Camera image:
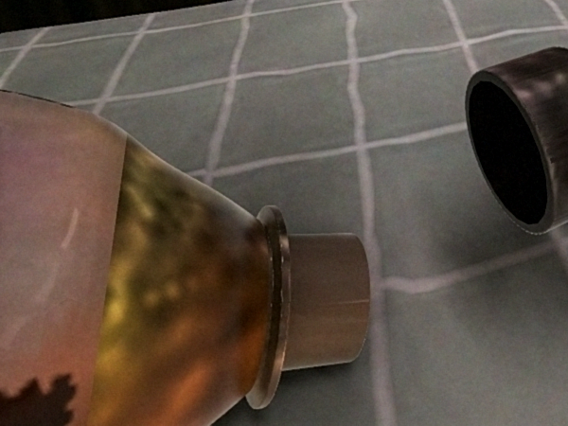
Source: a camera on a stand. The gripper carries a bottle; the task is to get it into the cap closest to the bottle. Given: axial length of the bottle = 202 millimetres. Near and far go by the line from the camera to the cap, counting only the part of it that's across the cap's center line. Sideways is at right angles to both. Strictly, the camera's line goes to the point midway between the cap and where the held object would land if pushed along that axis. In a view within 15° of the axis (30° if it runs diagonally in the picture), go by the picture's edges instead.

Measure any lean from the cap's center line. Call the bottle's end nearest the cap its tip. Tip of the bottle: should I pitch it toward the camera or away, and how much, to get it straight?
Toward, 14°
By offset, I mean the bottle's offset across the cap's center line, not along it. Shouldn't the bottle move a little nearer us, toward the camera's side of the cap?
Yes
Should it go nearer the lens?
Yes
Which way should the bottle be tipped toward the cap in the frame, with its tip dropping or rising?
rising
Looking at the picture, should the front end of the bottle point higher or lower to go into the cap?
higher
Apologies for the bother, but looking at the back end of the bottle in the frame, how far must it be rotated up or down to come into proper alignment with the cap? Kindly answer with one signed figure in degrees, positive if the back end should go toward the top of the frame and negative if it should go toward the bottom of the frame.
-20°
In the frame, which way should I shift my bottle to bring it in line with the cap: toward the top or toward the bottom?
top
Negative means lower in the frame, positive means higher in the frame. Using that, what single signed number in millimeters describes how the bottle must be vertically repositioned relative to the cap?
+12.4 mm
